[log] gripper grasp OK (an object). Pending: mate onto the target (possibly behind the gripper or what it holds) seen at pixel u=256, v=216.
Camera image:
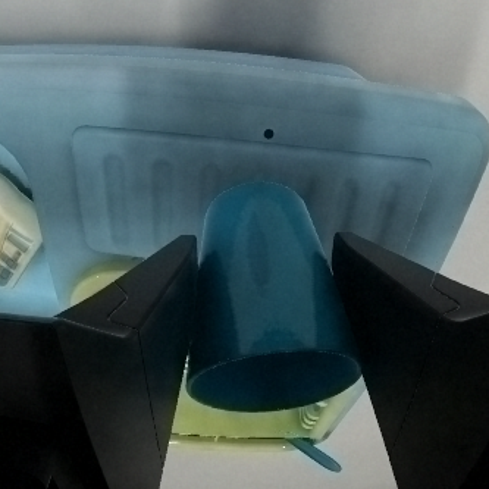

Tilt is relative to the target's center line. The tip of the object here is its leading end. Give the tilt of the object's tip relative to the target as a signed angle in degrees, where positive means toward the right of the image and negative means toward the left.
-2°

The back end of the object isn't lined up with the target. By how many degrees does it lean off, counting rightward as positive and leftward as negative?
+2°

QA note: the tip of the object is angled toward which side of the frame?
Left

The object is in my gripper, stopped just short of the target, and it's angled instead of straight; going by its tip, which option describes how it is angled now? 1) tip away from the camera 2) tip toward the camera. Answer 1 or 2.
2

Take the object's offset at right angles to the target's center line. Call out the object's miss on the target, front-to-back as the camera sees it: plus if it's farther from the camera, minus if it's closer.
-9.0 mm
